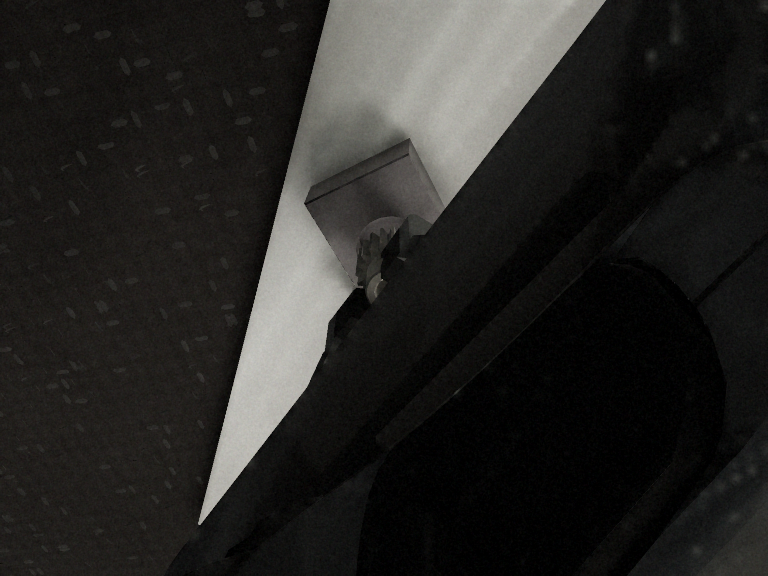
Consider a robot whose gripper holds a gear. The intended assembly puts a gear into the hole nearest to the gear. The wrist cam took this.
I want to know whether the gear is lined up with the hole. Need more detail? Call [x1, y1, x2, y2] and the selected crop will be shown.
[280, 160, 450, 330]
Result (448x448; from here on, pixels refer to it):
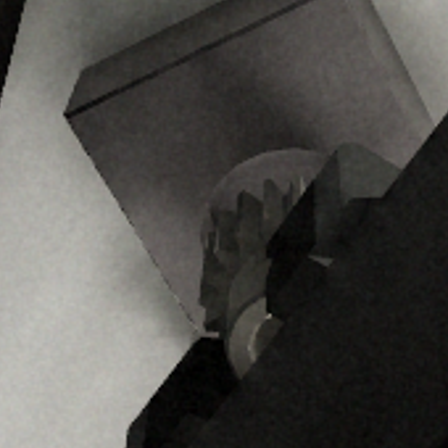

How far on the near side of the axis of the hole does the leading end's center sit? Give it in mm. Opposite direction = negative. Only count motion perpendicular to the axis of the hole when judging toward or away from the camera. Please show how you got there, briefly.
Leading end at [297, 260], hole at [295, 236]
Gap along the axis ≈ 11.3 mm
Pushed straight in, it lands at [301, 218]
Its miss has a component of 18.5 px to the near side
Scale that way ≈ 7.06 px/mm
Offset = 18.5 / 7.06 = 2.6 mm
Final answer: 2.6

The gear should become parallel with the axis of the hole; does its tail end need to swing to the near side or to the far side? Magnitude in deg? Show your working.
If it were straight, the gear would be seen about 28° from end-on
It's seen about 28° from end-on
Its tail end leans 28 - 28 = 0°
Final answer: 0°

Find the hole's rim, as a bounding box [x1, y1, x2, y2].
[200, 149, 390, 319]

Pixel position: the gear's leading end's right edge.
[391, 267]

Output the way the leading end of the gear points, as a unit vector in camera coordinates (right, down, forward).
[0.02, -0.51, 0.86]

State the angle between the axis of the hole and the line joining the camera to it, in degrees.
27
